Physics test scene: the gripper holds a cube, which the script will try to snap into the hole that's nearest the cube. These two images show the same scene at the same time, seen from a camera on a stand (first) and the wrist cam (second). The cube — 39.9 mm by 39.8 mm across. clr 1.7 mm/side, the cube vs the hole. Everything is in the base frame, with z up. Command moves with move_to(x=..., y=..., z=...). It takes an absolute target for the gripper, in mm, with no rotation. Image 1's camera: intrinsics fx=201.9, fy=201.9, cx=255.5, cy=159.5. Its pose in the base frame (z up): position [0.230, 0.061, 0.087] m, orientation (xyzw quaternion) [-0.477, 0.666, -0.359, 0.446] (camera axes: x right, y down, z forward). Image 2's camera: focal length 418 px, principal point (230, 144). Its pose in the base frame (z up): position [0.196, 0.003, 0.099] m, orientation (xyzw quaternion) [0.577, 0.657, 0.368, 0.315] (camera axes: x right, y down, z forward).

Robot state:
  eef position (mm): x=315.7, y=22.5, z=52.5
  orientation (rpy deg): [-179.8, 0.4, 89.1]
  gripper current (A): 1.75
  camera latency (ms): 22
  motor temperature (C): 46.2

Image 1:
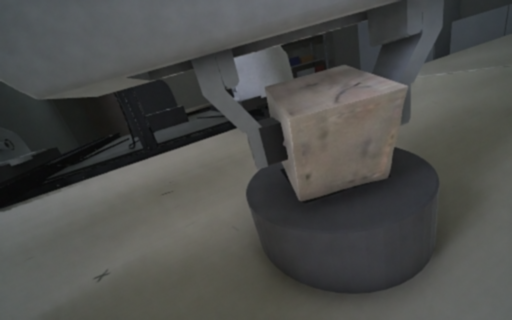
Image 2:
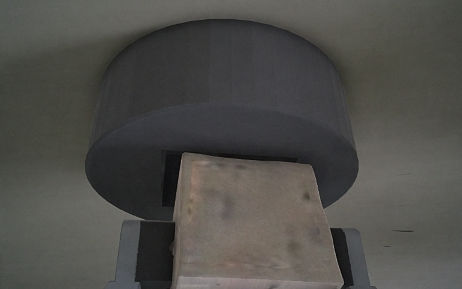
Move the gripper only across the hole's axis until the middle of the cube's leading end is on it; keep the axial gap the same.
move_to(x=323.3, y=18.8, z=52.5)
